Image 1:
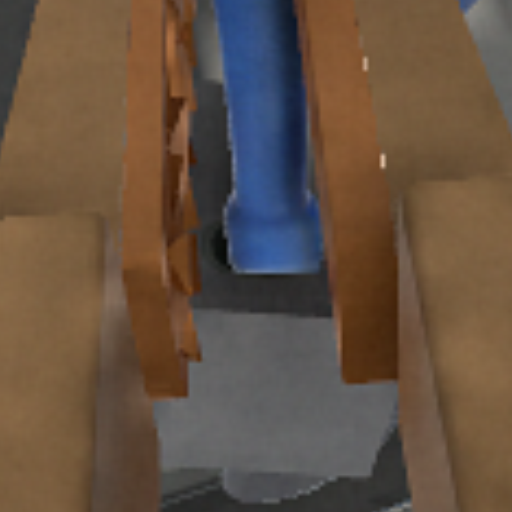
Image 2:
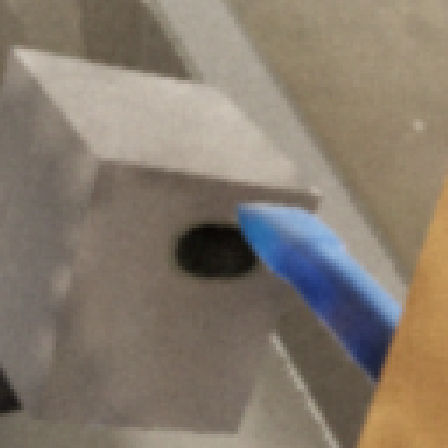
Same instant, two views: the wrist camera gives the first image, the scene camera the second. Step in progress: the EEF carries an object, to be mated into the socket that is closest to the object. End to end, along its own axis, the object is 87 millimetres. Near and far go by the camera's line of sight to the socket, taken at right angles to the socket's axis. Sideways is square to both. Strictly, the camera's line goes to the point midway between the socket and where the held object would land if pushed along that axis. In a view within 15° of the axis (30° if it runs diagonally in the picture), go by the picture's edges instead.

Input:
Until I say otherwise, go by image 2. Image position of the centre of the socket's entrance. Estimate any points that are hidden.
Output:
[218, 251]
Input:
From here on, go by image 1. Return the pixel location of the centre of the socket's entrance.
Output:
[259, 246]
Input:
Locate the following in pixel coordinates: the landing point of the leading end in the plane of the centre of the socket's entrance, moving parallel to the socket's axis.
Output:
[268, 317]
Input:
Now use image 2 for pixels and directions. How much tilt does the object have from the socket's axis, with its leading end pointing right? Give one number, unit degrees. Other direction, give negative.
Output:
-2
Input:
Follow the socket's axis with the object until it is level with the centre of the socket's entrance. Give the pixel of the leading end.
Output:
[235, 177]
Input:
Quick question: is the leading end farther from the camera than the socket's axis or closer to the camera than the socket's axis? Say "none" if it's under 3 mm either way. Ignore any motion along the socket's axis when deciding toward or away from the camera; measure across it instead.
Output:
Closer
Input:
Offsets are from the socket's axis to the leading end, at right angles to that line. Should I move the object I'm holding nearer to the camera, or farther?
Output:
I should move it farther.
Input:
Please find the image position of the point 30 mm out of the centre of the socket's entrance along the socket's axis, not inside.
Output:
[348, 407]
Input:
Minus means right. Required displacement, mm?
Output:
5.9 mm
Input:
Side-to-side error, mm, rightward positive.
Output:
5.9 mm
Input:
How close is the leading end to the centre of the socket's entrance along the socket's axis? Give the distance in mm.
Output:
7.2 mm
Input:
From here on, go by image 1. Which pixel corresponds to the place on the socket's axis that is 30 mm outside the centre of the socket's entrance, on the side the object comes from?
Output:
[303, 26]
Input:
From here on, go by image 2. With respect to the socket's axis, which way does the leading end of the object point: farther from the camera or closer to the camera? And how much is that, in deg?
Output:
Closer, 13°
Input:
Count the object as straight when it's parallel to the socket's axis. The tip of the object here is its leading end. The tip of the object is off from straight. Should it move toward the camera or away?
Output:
away
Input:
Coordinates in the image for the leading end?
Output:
[264, 209]
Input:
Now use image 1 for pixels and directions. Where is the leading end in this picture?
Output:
[278, 271]
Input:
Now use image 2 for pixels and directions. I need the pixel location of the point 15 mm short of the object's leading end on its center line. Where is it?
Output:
[354, 301]
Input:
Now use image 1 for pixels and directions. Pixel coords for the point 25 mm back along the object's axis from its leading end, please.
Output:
[254, 54]
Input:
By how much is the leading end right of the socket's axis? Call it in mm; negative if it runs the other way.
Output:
2.3
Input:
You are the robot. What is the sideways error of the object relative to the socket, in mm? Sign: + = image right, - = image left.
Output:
+2.3 mm
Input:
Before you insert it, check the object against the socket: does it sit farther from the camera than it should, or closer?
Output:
Closer
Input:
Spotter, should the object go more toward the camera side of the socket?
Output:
No
